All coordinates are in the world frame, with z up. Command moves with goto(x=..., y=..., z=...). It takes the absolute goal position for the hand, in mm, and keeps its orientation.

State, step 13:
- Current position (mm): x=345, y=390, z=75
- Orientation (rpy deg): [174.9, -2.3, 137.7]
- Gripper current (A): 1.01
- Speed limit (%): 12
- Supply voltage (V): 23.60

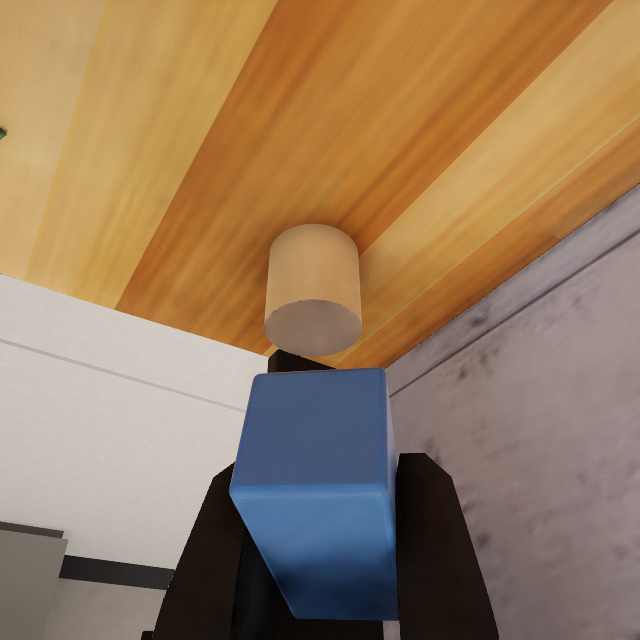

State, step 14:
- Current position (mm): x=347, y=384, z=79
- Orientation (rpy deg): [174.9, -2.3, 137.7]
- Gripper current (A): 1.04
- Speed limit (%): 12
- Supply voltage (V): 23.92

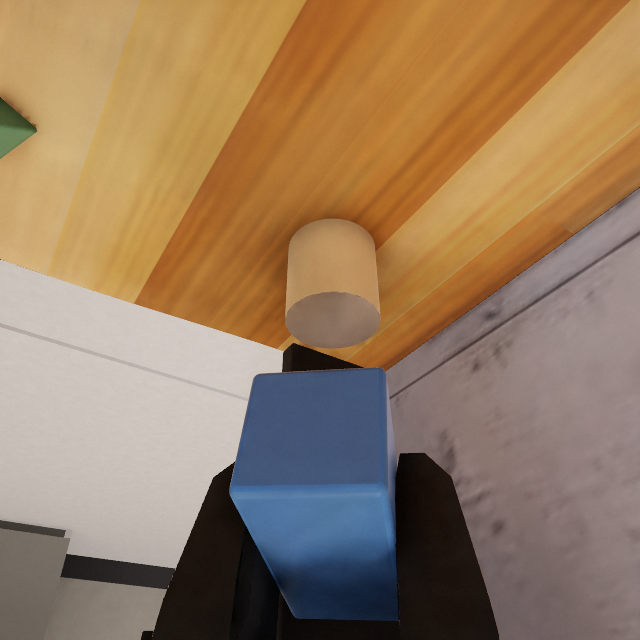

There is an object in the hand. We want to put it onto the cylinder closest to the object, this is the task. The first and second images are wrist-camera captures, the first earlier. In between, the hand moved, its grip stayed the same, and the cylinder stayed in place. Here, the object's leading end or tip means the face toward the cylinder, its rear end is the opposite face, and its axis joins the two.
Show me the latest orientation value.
[174.9, -2.3, 137.7]
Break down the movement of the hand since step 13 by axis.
x=2, y=-6, z=4
